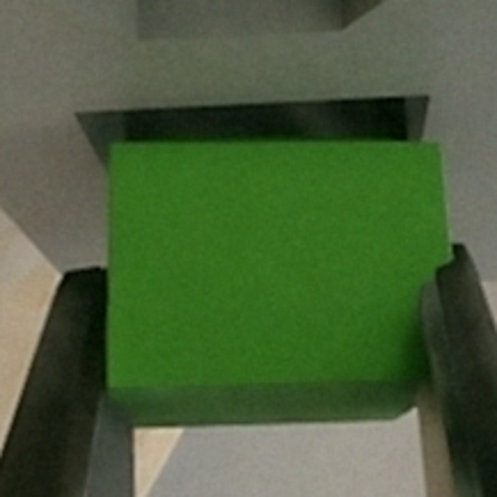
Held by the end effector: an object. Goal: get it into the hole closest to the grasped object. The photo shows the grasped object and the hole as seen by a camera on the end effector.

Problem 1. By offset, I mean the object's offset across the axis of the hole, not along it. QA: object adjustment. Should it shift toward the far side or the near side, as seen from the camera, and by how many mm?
Near side, 1.6 mm
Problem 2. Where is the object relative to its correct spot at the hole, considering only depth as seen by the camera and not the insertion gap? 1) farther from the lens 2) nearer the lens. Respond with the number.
1
